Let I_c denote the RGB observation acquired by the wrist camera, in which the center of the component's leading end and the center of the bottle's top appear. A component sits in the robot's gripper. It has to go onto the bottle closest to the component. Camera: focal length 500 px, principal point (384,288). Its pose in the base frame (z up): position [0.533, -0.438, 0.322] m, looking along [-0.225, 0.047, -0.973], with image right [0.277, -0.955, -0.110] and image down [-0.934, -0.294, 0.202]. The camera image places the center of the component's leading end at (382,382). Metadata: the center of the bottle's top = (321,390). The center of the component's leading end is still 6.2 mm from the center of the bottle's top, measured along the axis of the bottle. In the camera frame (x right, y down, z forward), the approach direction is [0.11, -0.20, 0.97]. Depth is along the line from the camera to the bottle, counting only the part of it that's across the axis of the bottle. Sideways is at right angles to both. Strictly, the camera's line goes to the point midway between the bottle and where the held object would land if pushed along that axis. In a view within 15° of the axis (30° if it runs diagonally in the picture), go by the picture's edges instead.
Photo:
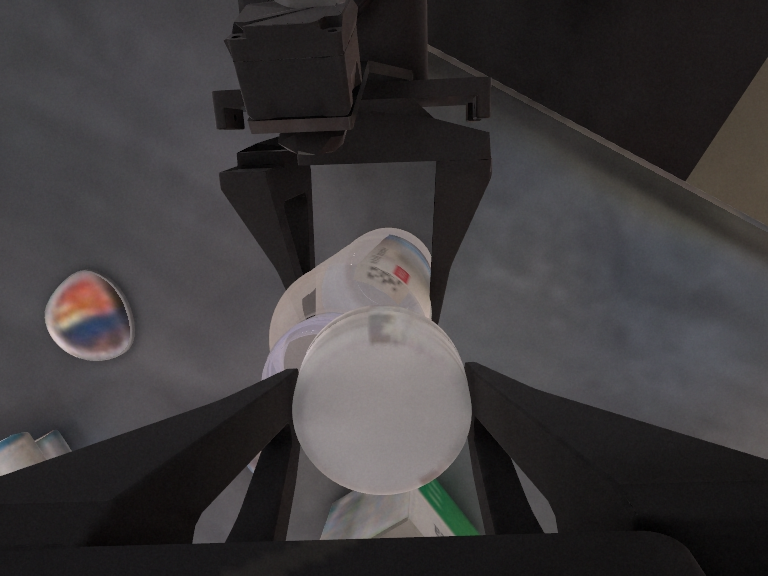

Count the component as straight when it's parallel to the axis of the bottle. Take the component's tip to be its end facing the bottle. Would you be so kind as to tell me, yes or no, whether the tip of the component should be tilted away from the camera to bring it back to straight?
No
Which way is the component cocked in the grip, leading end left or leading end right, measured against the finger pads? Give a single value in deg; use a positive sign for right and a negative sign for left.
0
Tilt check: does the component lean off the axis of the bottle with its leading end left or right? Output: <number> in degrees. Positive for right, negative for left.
-5
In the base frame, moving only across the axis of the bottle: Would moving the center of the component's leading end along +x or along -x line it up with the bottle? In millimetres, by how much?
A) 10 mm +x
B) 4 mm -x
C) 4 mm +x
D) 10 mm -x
D
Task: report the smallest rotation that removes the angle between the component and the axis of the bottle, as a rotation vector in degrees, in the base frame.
[-5, -2, 0]
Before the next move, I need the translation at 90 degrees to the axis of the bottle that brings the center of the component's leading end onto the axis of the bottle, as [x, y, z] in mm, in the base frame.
[-10.3, 15.3, 0.0]
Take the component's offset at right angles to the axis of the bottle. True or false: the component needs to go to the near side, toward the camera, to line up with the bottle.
False
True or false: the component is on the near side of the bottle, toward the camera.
True
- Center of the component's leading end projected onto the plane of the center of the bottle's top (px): (385,373)
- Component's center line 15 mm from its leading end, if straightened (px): (375,408)
